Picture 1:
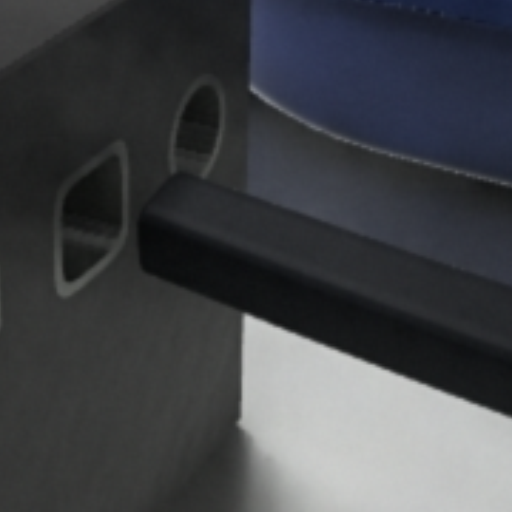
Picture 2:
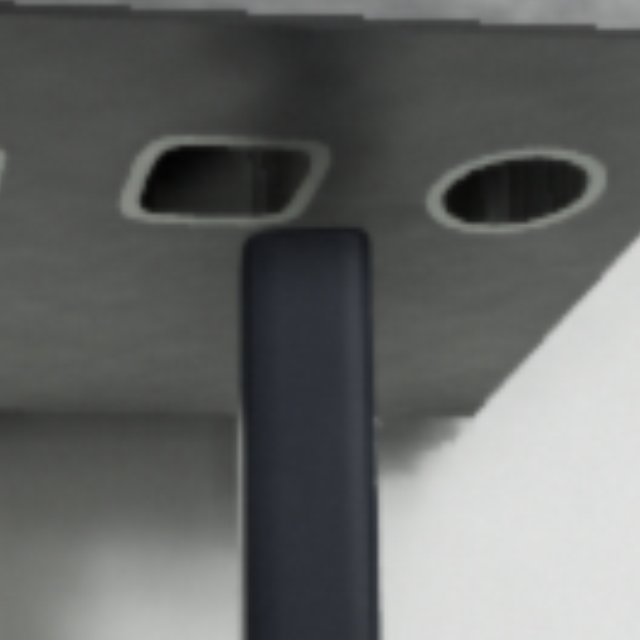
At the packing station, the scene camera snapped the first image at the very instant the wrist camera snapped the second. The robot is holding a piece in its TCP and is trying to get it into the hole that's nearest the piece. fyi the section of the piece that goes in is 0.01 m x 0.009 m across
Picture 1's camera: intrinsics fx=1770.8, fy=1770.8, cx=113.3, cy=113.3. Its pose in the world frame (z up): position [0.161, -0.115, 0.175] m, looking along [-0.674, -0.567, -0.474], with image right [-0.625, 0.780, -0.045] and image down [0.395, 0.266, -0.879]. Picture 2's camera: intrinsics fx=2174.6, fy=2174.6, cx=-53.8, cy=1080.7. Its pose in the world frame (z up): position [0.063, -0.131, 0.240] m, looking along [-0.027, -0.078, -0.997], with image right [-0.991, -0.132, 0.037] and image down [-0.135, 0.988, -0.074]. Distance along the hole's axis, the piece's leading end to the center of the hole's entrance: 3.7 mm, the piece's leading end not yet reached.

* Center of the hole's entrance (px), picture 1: [92, 219]
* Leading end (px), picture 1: [156, 220]
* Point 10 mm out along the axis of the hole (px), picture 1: [181, 242]
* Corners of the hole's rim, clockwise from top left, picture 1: [60, 194], [121, 147], [122, 241], [62, 293]
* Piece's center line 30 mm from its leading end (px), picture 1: [432, 313]
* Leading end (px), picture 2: [302, 246]
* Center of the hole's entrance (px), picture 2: [223, 182]
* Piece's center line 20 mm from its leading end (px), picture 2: [307, 507]
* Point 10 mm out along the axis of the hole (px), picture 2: [227, 311]
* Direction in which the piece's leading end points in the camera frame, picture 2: [-0.02, -1.00, -0.01]
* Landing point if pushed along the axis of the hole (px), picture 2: [300, 199]
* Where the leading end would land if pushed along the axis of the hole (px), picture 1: [125, 211]
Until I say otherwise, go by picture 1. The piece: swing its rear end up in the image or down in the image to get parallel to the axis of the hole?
Up
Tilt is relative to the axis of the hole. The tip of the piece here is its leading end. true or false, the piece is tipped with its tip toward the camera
true
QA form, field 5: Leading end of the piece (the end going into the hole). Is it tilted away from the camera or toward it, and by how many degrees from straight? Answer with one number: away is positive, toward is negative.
-3°
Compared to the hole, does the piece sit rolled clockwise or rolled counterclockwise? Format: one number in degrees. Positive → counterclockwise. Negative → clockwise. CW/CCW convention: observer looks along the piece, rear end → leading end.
+9
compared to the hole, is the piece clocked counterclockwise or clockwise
counterclockwise
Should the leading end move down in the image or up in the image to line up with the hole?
Down
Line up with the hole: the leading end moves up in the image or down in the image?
Down
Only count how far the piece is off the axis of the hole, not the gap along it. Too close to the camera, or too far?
Too far.
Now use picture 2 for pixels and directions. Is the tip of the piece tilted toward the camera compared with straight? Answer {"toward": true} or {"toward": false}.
{"toward": true}
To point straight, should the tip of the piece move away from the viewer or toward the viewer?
away
